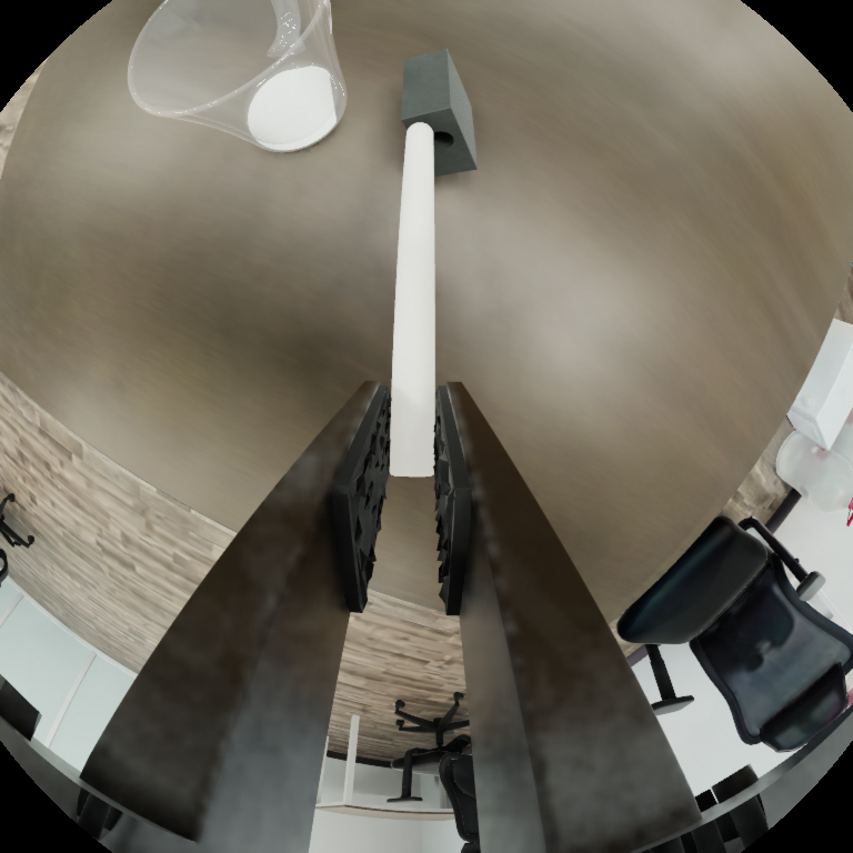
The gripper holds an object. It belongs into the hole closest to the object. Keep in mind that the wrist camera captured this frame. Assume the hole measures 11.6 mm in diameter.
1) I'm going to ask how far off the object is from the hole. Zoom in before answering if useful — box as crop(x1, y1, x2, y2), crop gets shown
crop(330, 60, 470, 200)
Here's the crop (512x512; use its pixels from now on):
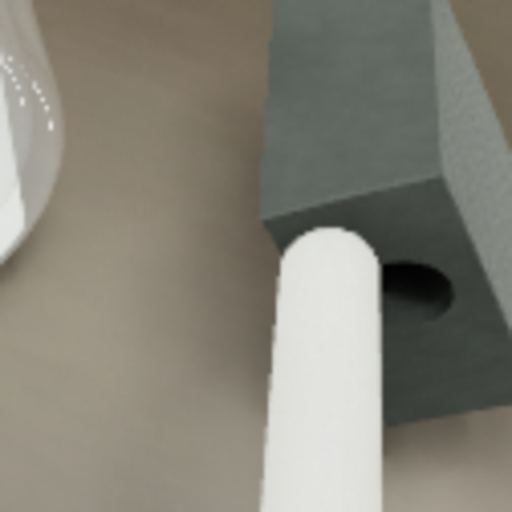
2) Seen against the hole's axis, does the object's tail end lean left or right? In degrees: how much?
0 degrees
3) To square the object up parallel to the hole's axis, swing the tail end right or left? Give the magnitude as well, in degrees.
0 degrees
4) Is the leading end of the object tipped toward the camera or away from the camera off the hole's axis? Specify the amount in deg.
Away, 9 degrees
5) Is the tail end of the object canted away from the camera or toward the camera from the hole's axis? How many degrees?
Toward, 9 degrees
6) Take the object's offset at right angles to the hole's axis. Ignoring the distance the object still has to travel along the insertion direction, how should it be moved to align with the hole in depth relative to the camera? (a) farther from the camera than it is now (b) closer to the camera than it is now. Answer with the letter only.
a
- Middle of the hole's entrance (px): [404, 294]
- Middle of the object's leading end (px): [330, 256]
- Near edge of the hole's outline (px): [405, 261]
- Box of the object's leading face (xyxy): [286, 223, 373, 288]
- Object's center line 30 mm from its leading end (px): [324, 413]
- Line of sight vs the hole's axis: 45 degrees
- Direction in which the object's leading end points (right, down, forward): [0.01, -0.99, 0.17]
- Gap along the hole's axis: 1.5 mm
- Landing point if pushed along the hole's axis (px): [330, 248]
